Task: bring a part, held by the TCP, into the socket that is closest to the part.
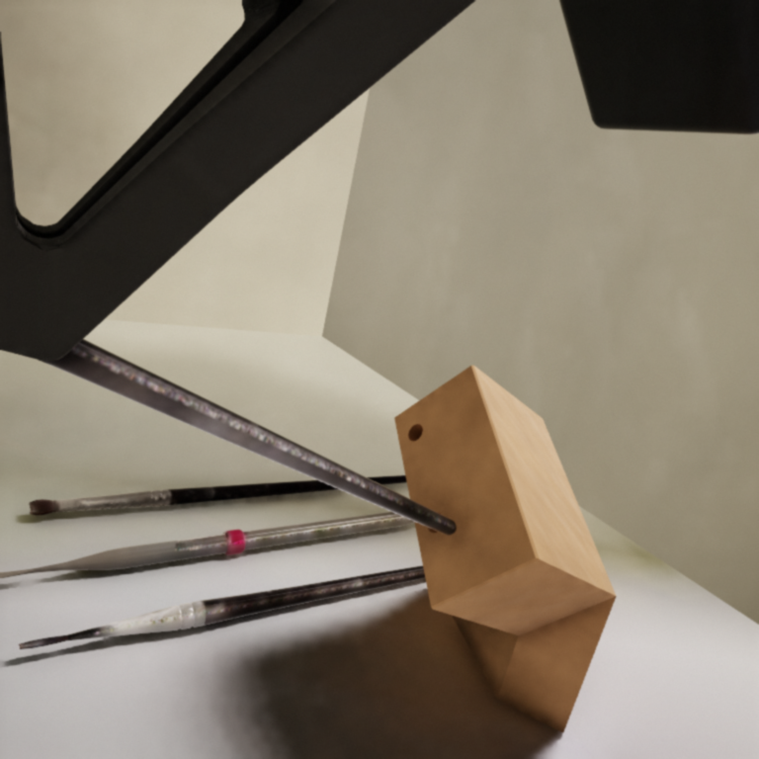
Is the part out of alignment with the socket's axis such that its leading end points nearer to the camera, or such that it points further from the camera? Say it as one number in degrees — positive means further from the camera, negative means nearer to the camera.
1
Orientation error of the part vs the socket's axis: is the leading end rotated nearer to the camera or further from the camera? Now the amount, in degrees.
further, 1°
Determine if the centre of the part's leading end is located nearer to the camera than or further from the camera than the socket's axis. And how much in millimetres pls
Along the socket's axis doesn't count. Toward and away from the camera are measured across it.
nearer, 6.8 mm
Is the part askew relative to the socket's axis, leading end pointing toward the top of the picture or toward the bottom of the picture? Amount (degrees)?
0°
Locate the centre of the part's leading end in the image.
(452, 529)
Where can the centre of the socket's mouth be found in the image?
(435, 522)
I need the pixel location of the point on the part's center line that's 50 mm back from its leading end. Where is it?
(294, 456)
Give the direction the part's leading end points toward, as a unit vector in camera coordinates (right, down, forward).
[0.66, 0.43, 0.62]
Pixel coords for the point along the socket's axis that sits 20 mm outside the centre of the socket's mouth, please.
(381, 497)
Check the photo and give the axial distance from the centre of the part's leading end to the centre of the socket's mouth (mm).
1.0 mm
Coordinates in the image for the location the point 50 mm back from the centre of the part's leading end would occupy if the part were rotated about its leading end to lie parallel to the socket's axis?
(292, 455)
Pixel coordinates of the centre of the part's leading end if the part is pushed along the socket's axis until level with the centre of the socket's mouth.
(455, 530)
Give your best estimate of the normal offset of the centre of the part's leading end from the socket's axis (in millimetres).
6.8 mm
